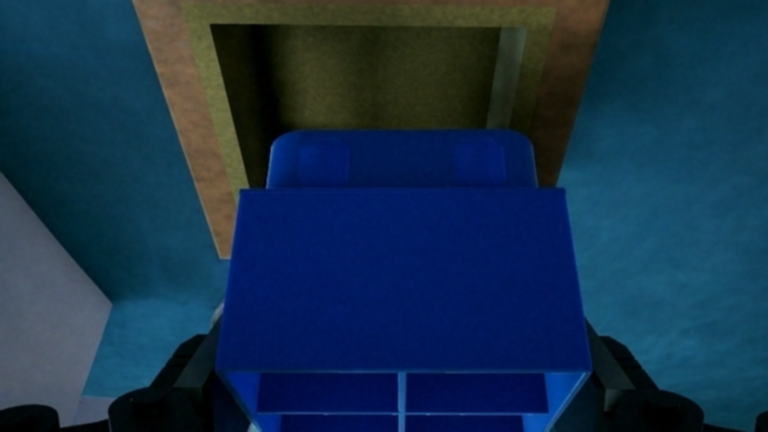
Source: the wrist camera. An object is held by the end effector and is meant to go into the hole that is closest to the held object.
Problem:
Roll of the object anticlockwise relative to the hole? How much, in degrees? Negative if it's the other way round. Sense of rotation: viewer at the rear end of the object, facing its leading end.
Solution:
1
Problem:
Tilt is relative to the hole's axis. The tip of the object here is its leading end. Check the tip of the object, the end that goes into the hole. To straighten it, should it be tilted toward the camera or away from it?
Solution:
Away from it
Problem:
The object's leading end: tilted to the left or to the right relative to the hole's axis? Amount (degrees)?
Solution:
left, 1°
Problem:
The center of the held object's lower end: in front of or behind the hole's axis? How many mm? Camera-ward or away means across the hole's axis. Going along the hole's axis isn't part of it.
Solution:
behind, 8.6 mm
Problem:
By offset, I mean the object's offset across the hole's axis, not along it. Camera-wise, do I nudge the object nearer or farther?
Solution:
nearer
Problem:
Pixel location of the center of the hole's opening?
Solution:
(370, 138)
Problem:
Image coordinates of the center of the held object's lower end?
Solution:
(401, 201)
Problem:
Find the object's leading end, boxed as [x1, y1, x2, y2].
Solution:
[265, 127, 538, 256]
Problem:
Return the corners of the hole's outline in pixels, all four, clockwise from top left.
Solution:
(209, 23), (527, 27), (490, 224), (257, 219)
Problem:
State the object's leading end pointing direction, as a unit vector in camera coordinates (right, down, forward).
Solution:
[0.01, -0.85, 0.52]
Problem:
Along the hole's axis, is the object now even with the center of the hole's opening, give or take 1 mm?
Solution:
no
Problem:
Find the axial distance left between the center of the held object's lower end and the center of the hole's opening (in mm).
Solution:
13.0 mm
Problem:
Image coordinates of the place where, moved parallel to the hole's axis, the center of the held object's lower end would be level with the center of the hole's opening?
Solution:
(401, 163)
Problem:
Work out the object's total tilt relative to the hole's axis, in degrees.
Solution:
7°
